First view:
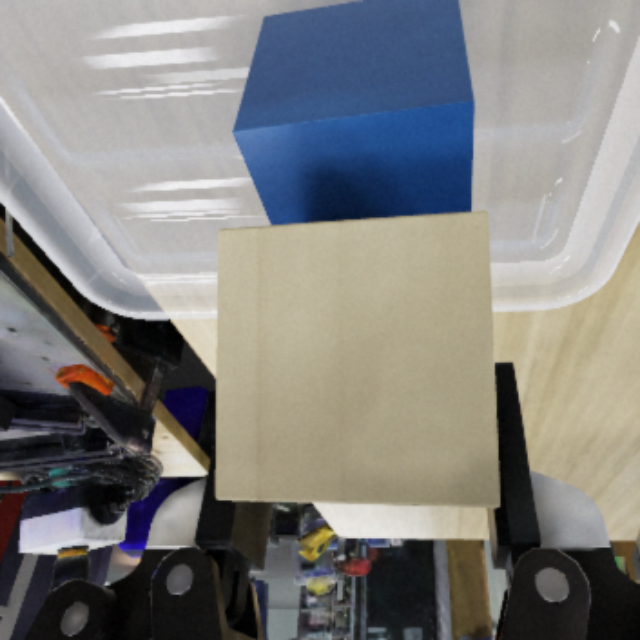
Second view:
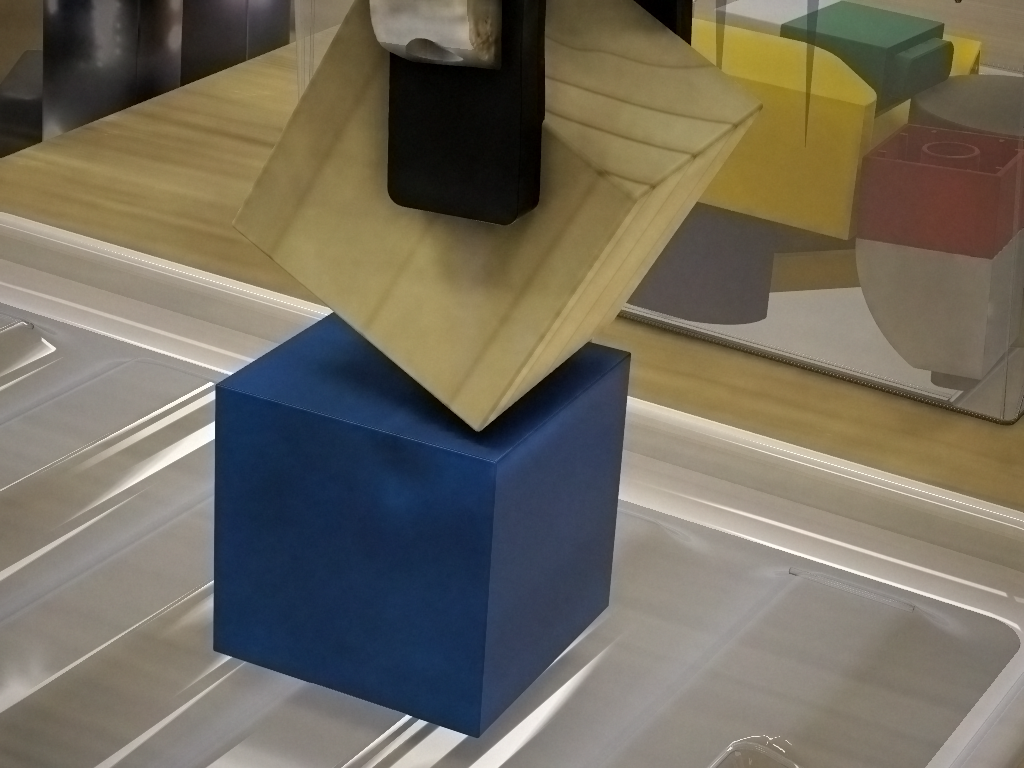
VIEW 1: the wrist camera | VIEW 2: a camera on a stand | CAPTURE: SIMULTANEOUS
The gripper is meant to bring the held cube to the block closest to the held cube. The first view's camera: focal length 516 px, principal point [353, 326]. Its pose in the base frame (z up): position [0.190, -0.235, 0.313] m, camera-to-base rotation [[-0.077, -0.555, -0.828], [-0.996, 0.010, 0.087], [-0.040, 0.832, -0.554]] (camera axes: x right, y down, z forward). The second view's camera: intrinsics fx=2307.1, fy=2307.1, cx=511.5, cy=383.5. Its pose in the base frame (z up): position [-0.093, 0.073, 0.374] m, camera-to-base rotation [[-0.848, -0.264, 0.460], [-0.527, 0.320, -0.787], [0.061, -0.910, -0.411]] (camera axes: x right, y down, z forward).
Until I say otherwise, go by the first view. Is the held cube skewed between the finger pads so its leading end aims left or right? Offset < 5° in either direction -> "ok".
ok
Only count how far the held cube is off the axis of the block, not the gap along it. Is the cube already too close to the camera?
Yes
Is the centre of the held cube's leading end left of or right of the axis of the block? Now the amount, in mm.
0.6 mm right
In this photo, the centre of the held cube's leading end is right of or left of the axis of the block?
Right
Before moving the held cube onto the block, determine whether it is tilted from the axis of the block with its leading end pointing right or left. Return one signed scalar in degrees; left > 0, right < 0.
3
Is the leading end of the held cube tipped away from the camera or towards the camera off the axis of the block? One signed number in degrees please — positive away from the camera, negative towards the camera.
-28
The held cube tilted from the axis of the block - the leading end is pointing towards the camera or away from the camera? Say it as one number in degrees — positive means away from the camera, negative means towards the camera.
-28
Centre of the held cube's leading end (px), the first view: [367, 252]
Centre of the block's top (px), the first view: [366, 208]
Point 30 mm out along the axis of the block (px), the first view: [362, 304]
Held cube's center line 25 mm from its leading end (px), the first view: [369, 360]
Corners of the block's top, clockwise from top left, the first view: [229, 130], [476, 99], [471, 267], [293, 281]
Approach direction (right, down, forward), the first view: [0.04, -0.83, 0.55]
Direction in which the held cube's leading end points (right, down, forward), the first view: [-0.02, -1.00, 0.10]
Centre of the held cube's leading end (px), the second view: [429, 276]
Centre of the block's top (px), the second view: [429, 367]
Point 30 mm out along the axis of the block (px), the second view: [437, 199]
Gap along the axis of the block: 15.9 mm
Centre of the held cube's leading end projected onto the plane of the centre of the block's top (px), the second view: [424, 363]
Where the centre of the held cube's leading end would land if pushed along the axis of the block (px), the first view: [369, 204]
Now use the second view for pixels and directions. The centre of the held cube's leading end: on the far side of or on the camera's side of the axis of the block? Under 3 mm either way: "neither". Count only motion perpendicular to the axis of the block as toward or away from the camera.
neither
